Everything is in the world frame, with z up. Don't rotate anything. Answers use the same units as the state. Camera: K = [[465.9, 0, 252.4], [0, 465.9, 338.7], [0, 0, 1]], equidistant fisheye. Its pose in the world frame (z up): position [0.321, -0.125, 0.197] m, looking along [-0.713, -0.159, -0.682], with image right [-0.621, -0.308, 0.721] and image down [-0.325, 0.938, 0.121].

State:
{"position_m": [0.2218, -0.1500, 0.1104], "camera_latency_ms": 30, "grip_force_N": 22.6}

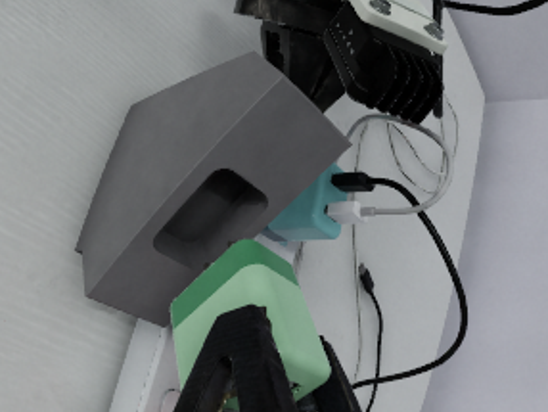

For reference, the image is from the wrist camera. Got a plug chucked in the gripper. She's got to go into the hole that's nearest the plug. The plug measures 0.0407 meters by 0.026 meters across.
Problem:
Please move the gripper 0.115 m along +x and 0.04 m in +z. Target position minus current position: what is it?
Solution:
[0.1150, 0.0000, 0.0400]
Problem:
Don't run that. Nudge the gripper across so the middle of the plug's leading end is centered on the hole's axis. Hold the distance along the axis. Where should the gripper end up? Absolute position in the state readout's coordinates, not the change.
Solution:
[0.2212, -0.1504, 0.1108]
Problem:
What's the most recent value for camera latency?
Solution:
30 ms
